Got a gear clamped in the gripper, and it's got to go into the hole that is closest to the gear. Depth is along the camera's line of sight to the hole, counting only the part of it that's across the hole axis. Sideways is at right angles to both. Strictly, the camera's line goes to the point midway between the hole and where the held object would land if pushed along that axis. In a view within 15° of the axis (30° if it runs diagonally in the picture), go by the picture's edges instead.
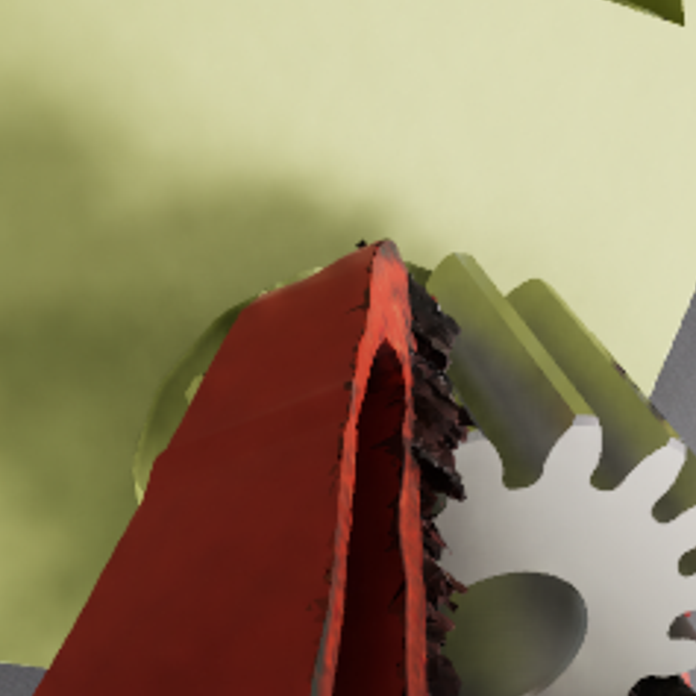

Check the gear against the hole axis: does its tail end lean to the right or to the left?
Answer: Left

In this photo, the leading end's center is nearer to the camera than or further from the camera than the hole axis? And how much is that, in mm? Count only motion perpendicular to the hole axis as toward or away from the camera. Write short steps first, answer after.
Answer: Leading end at x=392, y=459, hole at x=346, y=458
Gap along the axis ≈ 13.5 mm
Pushed straight in, it lands at x=346, y=390
Its miss has a component of 58.1 px nearer to the camera
Scale that way ≈ 8.23 px/mm
Offset = 58.1 / 8.23 = 7.1 mm
So: Nearer, 7.1 mm

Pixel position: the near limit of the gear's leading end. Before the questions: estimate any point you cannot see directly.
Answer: x=288, y=289

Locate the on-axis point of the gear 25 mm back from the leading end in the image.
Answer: x=492, y=648

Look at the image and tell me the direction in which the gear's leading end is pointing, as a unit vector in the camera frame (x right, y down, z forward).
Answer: [-0.25, -0.40, 0.88]

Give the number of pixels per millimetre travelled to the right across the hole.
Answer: 9.9

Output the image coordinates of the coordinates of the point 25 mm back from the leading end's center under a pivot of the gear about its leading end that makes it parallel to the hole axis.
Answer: x=500, y=625
